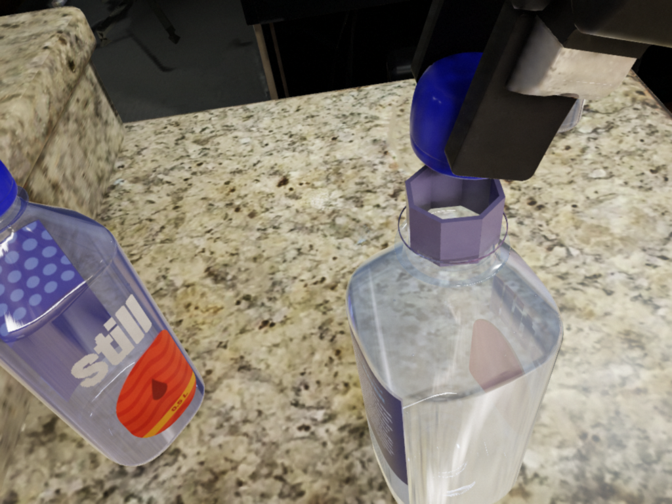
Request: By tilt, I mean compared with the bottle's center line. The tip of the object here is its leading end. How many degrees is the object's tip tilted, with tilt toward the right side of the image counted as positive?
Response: -5°
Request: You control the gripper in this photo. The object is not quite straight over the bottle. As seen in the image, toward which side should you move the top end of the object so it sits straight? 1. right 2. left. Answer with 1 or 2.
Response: 2
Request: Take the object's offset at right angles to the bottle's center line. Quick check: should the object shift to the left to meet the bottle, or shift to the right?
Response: It should shift to the left.
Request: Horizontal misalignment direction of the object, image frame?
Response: right
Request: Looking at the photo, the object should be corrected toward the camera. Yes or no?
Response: Yes
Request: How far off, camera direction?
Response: 13.2 mm too far from the camera.
